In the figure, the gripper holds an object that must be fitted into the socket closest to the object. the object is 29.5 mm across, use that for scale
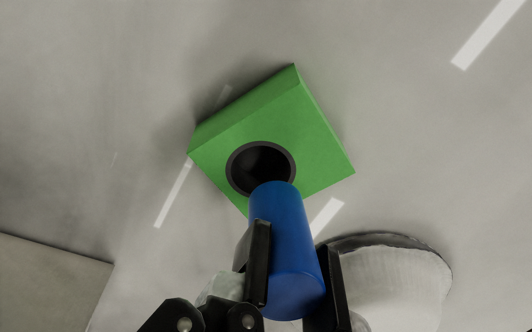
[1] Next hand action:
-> Tilt the object's tail end 3° away from the viewer, pivoting on its leading end. Move the object 7.2 mm to the left and 7.5 mm toward the viewer. Then slide it straight in.
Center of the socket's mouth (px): [260, 171]
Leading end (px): [275, 202]
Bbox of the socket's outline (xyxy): [230, 145, 290, 195]
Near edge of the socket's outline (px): [259, 145]
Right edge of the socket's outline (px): [290, 170]
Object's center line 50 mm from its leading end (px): [284, 275]
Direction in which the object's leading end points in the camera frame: [-0.05, -0.50, 0.87]
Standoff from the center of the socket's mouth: 19.3 mm
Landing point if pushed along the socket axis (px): [273, 181]
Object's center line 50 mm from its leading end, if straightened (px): [280, 280]
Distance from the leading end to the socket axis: 10.4 mm
